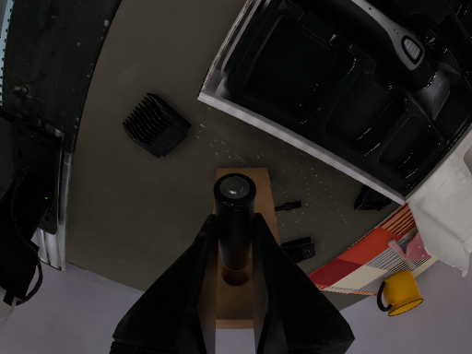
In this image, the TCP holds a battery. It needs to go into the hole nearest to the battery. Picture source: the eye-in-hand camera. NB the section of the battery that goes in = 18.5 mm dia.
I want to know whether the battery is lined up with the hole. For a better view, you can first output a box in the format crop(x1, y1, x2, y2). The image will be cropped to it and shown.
crop(130, 170, 290, 330)
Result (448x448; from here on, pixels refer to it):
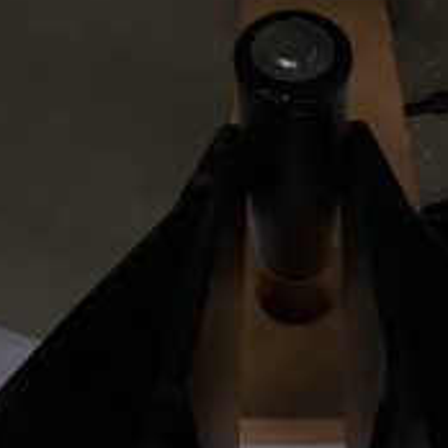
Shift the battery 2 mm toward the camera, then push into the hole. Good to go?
No. Tilt the battery's tail end 5° away from the camera, pivoting on its leading end. Then make that move, and push it straight in.
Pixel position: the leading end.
(295, 247)
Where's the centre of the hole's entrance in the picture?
(296, 288)
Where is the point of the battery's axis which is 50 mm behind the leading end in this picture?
(293, 117)
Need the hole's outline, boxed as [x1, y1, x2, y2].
[255, 254, 336, 325]
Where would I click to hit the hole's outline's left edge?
(255, 289)
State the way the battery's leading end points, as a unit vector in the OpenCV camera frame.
[0.01, 0.71, 0.71]
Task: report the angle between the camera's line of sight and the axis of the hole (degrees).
27°
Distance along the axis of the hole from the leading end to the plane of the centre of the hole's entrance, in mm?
18 mm
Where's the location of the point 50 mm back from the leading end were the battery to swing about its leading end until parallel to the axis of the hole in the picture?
(293, 99)
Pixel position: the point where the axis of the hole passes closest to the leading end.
(295, 254)
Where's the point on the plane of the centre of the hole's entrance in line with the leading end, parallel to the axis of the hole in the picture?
(295, 283)
